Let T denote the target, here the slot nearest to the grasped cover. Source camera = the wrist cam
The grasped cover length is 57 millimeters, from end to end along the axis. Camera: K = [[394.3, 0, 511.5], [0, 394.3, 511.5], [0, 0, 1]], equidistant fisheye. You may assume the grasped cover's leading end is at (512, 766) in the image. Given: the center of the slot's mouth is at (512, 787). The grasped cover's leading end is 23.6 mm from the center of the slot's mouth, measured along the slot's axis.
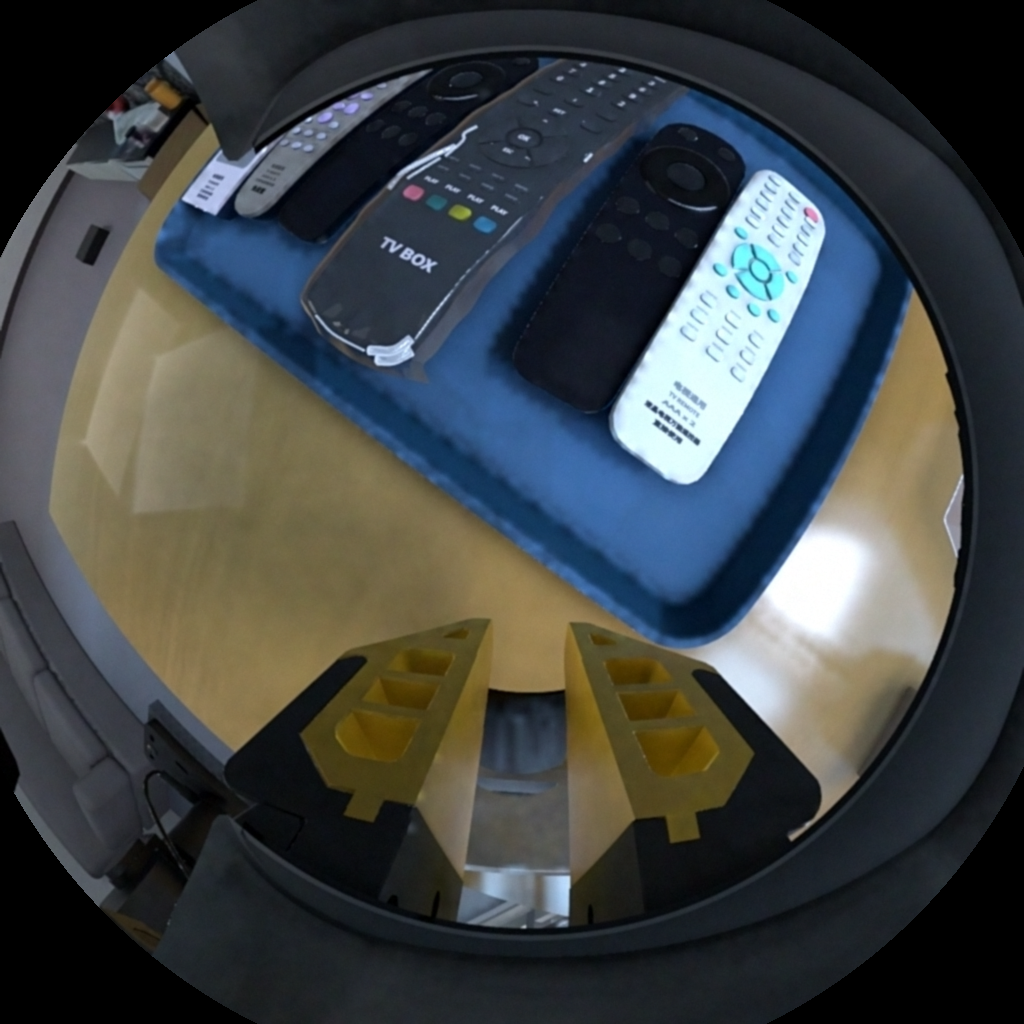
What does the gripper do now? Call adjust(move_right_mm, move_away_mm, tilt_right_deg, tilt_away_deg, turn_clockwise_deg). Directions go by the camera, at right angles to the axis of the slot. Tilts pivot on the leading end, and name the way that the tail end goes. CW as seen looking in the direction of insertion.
adjust(0.3, -2.1, 0, -1, 0)
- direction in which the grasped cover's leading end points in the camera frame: [-0.02, 0.83, 0.55]
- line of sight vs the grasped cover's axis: 20°
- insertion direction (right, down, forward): [-0.01, 0.83, 0.56]
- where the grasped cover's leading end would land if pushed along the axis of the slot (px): (512, 783)
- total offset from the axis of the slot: 2.1 mm
